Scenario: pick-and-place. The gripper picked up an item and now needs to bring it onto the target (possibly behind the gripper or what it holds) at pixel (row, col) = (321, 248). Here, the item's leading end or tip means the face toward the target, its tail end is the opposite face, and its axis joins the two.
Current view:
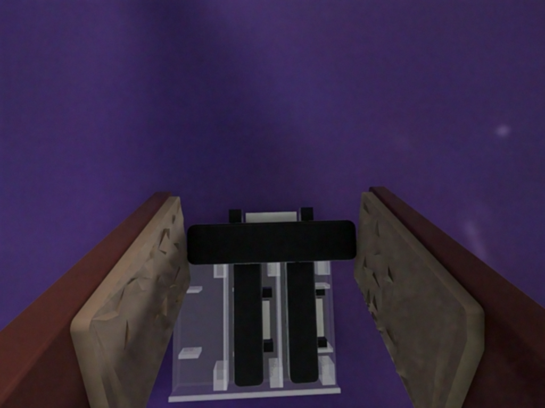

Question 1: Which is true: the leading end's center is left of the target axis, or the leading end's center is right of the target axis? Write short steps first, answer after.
Leading end at (271,235), target at (248,321)
Gap along the axis ≈ 25.0 mm
Pushed straight on, it lands at (267,238)
Its miss has a component of 18.6 px right
Scale that way ≈ 3.07 px/mm
Offset = 18.6 / 3.07 = 6.1 mm
So: Right
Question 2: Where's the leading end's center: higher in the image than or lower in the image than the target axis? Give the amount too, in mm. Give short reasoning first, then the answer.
Leading end at (271,235), target at (248,321)
Gap along the axis ≈ 25.0 mm
Pushed straight on, it lands at (267,238)
Its miss has a component of 83.2 px up in the image
Scale that way ≈ 3.13 px/mm
Offset = 83.2 / 3.13 = 26.6 mm
So: 26.6 mm higher
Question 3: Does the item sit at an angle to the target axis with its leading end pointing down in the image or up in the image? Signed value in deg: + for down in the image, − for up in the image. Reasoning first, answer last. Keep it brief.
Leading end at (271,235)
10 mm back along its center line: (272,235)
If it were straight, that would be at (274,234)
The difference has a component of 1.3 px down in the image
At about 4.52 px/mm, that's 1.3 / 4.52 = 0.3 mm
Its tail end leans asin(0.3 / 10) = 2° that way, so its leading end points up in the image
So: -2
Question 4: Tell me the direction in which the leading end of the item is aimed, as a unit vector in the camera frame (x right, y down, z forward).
[-0.01, 0.11, 0.99]
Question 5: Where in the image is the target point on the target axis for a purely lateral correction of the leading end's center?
(246,346)
